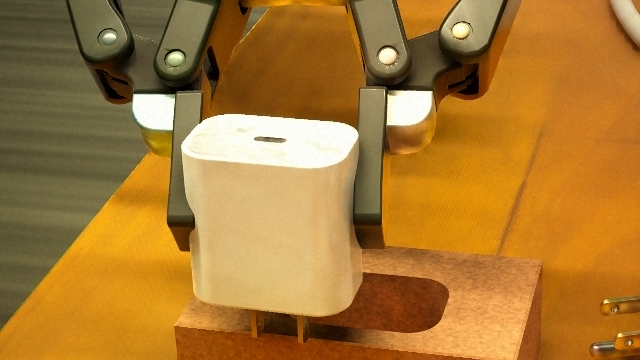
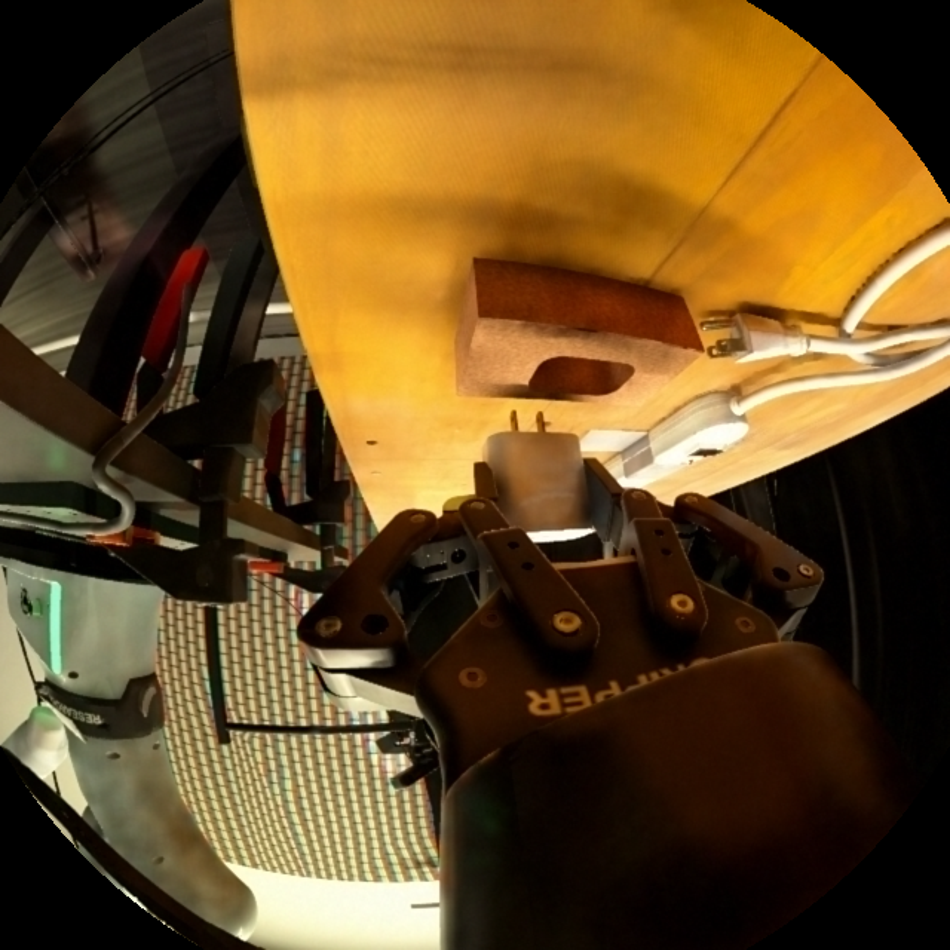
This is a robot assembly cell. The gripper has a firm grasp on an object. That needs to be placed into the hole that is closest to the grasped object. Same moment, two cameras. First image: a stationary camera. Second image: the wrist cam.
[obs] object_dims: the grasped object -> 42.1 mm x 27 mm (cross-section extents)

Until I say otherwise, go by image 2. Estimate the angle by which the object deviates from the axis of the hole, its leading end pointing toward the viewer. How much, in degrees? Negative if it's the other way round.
-1
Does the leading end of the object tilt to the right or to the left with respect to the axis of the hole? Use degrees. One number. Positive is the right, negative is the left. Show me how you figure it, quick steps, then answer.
Leading end at [525, 411]
50 mm back along its center line: [539, 519]
If it were straight, that would be at [537, 520]
The difference has a component of 1.8 px to the right
At about 2.37 px/mm, that's 1.8 / 2.37 = 0.8 mm
Its rear end leans asin(0.8 / 50) = 1° that way, so its leading end points to the left
Final answer: -1
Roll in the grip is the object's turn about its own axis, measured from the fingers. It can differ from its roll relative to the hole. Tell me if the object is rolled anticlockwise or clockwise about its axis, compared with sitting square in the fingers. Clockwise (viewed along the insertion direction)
Clockwise
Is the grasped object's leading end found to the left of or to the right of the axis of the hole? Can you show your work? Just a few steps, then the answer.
Leading end at [525, 411], hole at [582, 377]
Gap along the axis ≈ 3.4 mm
Pushed straight in, it lands at [525, 405]
Its miss has a component of 61.0 px to the left
Scale that way ≈ 2.27 px/mm
Offset = 61.0 / 2.27 = 26.9 mm
Final answer: Left
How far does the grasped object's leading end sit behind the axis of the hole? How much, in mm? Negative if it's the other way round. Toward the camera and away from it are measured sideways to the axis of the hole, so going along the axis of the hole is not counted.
18.0
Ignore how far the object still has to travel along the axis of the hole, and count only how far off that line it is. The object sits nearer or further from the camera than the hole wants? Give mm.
Further, 18.0 mm.
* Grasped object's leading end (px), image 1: [281, 337]
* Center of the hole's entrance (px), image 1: [367, 299]
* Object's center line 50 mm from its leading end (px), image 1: [271, 166]
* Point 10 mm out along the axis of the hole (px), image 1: [366, 269]
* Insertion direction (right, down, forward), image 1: [0.05, 0.89, 0.46]
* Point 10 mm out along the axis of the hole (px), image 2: [586, 399]
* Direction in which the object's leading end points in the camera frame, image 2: [-0.07, -0.95, 0.30]
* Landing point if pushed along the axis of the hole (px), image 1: [282, 348]
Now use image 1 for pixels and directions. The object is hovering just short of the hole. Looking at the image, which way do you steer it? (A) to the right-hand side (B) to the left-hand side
A
